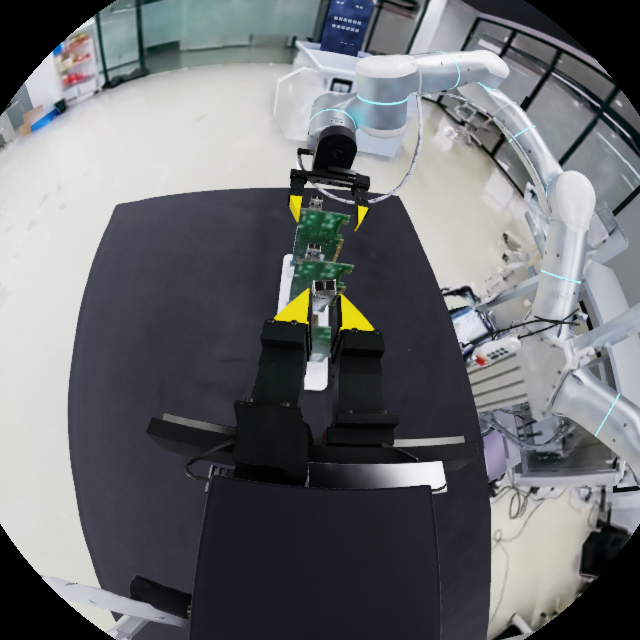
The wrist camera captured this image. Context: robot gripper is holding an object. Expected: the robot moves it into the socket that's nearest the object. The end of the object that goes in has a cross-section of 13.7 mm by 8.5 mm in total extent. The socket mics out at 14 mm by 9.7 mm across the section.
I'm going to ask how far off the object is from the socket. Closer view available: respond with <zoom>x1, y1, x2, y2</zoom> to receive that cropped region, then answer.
<zoom>260, 250, 370, 360</zoom>
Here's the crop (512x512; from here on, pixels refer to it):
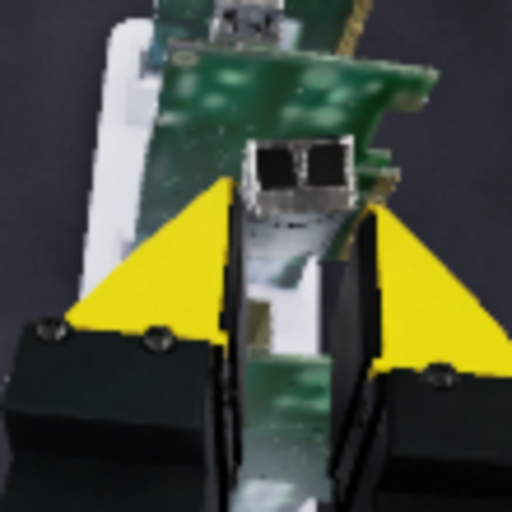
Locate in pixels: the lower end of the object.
[278, 241]
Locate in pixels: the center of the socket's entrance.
[236, 320]
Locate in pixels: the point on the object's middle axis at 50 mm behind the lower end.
[298, 180]
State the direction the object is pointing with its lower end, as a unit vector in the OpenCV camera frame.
[-0.05, 0.09, 0.99]
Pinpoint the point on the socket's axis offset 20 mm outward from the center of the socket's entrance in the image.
[252, 276]
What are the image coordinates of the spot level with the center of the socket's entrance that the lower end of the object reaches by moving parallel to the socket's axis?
[247, 320]
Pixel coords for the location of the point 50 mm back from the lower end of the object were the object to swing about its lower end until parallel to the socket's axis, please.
[345, 74]
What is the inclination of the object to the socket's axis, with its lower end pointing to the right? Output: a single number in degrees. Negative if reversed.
1
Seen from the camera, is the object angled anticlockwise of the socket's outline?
Yes
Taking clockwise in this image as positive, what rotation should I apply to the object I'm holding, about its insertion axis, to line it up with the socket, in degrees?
+7°
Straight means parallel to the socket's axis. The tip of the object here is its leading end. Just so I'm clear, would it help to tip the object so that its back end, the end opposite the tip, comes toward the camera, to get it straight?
No
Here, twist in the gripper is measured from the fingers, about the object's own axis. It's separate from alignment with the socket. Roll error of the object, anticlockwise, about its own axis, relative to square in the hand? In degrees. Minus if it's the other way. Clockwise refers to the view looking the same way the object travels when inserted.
10
